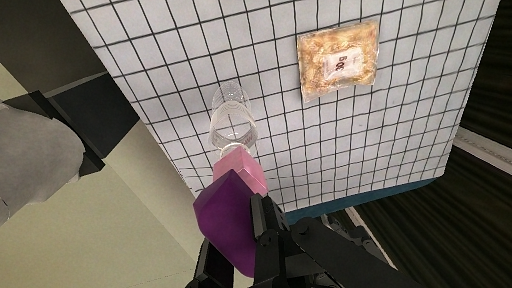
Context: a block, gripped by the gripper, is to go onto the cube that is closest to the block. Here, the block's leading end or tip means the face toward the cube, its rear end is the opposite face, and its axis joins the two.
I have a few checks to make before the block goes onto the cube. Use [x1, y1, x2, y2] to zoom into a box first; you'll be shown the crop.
[170, 130, 320, 280]
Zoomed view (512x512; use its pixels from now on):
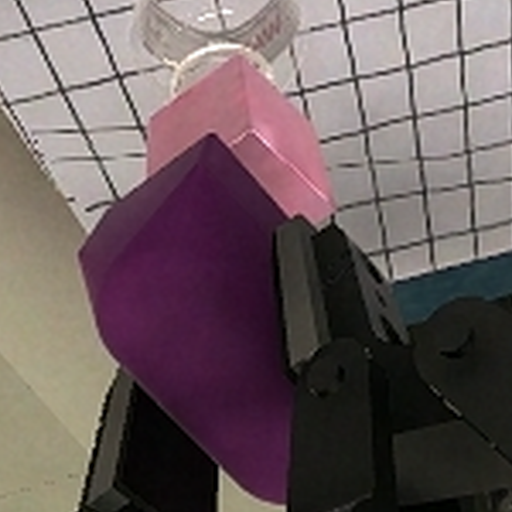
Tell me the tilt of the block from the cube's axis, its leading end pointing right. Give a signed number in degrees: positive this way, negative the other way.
+6
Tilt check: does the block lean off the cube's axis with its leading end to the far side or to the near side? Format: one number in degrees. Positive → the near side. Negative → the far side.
-18
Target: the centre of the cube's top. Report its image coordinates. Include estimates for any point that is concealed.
(243, 209)
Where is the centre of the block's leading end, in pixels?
(249, 274)
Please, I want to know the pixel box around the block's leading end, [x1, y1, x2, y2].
[100, 127, 390, 406]
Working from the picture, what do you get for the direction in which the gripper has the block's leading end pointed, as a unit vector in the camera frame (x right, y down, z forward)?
[-0.02, -0.24, 0.97]
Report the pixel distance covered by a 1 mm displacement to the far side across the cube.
3.0
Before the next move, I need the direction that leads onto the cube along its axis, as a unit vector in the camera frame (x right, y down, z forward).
[-0.13, -0.53, 0.84]
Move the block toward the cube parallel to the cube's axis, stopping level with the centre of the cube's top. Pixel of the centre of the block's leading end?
(243, 210)
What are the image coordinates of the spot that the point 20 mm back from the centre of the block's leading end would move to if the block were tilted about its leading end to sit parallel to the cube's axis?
(257, 359)
